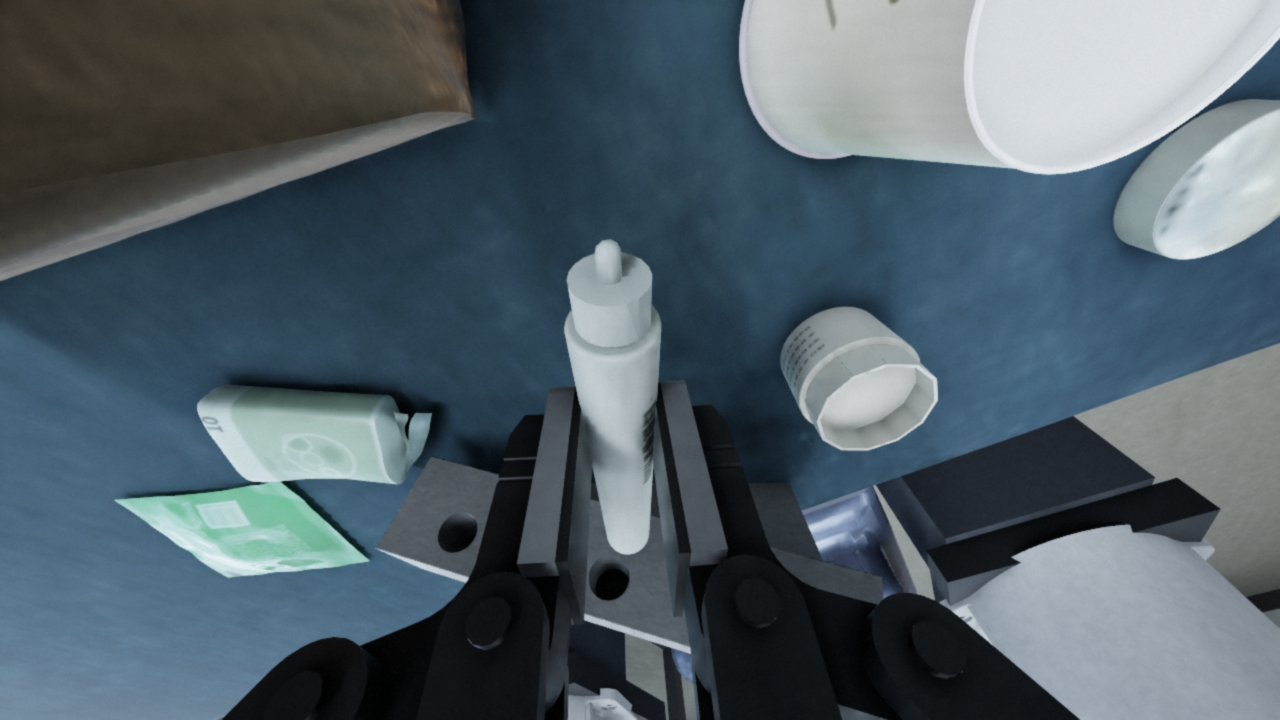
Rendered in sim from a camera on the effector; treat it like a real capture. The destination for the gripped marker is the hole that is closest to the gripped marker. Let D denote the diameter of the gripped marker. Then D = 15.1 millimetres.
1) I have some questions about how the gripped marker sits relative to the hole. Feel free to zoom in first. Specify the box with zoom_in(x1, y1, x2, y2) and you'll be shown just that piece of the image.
zoom_in(540, 470, 720, 650)
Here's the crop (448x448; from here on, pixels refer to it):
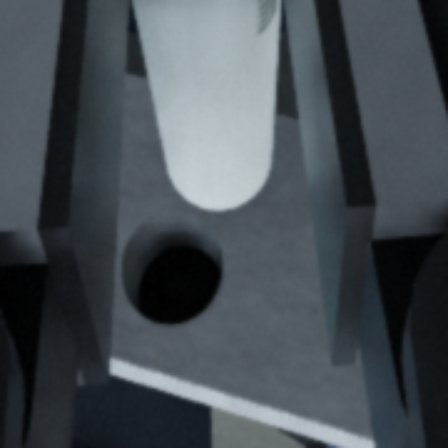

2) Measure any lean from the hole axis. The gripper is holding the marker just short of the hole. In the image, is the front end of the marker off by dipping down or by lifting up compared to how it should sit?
down

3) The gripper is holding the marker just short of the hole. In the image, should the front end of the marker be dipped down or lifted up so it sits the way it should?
up

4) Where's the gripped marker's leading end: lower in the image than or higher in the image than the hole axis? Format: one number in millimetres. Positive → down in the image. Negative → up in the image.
-8.9

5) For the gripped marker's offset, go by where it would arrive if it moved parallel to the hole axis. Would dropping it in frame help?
Yes

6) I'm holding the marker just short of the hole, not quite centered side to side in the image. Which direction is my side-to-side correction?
Leftward.

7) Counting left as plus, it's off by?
-8.5 mm

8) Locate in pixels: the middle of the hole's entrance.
[172, 266]

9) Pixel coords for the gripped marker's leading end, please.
[219, 154]

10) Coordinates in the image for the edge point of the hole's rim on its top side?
[174, 210]

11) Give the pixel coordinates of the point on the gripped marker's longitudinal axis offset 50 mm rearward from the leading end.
[208, 7]

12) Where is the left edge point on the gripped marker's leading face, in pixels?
[166, 154]

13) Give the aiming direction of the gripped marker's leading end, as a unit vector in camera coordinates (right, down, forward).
[0.00, 0.64, 0.77]

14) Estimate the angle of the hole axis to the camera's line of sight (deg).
10°

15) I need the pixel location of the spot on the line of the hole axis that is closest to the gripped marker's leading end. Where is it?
[156, 223]

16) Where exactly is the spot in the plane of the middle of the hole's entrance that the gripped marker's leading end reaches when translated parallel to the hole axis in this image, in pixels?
[224, 207]

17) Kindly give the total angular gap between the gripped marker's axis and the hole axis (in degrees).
3°
